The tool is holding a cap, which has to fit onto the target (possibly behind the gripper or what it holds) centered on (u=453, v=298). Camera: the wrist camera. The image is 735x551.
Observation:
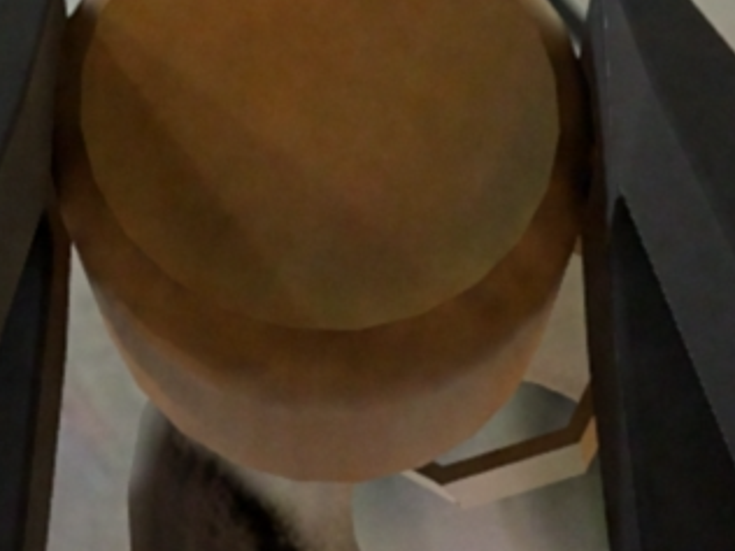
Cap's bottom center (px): x=322, y=254
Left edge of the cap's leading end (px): x=91, y=248
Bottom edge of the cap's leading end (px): x=327, y=487
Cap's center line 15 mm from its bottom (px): x=333, y=181
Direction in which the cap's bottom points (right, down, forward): [0.00, 0.44, 0.90]
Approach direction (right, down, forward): [0.19, 0.32, 0.93]
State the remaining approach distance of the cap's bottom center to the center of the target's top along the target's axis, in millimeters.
Can't tell exactly from nearly end-on: roughly 2 to 17 mm. A look from the side would help.
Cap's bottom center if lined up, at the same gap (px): x=441, y=270
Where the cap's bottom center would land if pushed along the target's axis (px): x=343, y=282
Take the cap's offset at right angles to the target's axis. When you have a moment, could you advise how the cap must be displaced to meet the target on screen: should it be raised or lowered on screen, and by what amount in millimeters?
Lowered, 1.6 mm
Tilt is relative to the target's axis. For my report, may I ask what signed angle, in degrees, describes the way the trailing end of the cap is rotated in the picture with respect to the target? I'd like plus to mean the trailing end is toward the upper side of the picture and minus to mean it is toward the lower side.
+7°
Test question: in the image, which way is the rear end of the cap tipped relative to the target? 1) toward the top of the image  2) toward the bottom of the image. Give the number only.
1
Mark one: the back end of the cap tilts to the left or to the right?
right
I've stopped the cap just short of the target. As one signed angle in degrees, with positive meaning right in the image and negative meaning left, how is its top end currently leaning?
11°
